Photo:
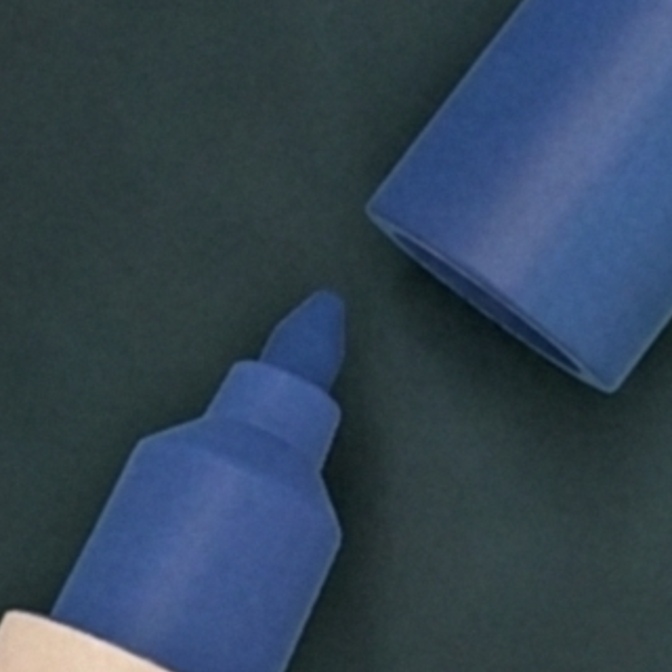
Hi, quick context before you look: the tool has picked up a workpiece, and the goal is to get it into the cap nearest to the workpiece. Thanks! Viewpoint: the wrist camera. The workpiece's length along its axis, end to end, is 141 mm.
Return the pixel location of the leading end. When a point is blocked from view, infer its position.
[332, 295]
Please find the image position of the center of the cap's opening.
[485, 301]
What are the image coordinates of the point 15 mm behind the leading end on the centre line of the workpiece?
[228, 514]
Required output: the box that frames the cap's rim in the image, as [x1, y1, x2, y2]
[394, 233, 577, 370]
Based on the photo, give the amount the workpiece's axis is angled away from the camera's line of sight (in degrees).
70.5°
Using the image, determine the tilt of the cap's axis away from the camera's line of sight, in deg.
85.9°
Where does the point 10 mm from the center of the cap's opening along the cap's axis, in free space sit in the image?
[387, 430]
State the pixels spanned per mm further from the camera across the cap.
1.3
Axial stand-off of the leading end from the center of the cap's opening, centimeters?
0.54 cm
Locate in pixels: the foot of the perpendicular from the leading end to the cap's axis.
[432, 371]
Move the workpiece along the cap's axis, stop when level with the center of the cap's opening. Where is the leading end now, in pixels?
[386, 223]
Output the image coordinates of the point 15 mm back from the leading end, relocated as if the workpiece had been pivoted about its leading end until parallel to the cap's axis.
[182, 491]
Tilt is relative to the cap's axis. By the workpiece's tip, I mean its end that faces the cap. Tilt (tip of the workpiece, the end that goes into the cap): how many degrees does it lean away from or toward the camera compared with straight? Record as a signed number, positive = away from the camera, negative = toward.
18.1°
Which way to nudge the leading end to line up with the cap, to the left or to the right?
right
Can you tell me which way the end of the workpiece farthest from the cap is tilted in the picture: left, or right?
Right
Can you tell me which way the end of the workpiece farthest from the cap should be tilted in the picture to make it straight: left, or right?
Left
